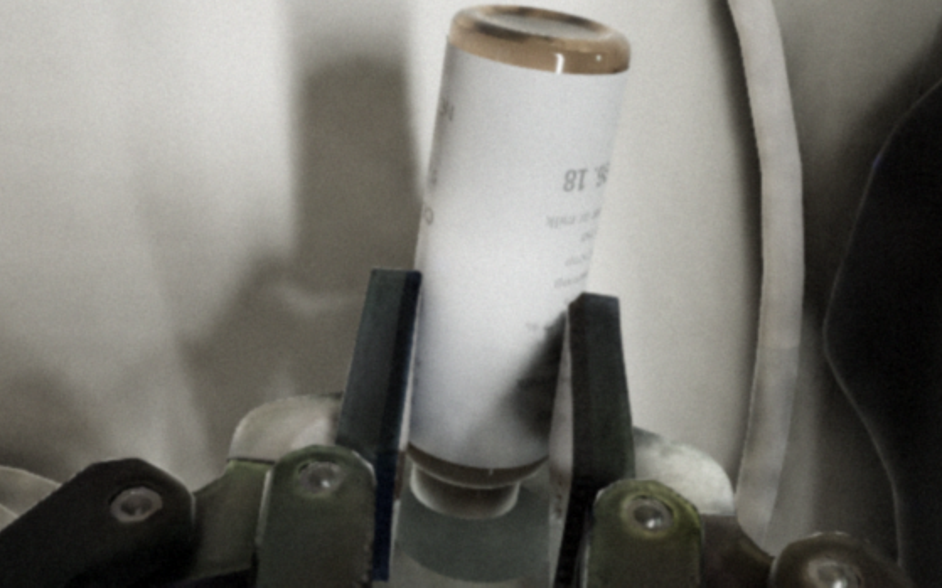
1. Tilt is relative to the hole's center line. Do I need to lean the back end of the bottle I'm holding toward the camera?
Yes.
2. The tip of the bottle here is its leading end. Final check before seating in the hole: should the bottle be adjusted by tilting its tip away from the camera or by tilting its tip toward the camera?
It should be adjusted by tilting its tip 5.5° away from the camera.
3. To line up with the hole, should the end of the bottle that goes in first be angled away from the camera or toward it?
away
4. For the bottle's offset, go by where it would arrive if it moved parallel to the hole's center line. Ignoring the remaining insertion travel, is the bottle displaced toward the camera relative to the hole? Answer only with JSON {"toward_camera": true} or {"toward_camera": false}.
{"toward_camera": false}
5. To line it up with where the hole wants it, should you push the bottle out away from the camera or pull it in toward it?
Pull in
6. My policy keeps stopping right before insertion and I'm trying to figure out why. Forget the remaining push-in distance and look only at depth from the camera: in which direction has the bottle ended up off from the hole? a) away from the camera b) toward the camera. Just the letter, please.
a
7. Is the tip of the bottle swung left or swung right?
It's swung left.
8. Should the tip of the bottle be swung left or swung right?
It should be swung right.
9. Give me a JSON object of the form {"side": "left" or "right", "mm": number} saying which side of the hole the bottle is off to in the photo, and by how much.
{"side": "left", "mm": 2.3}
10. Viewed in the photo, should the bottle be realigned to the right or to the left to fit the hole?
Right
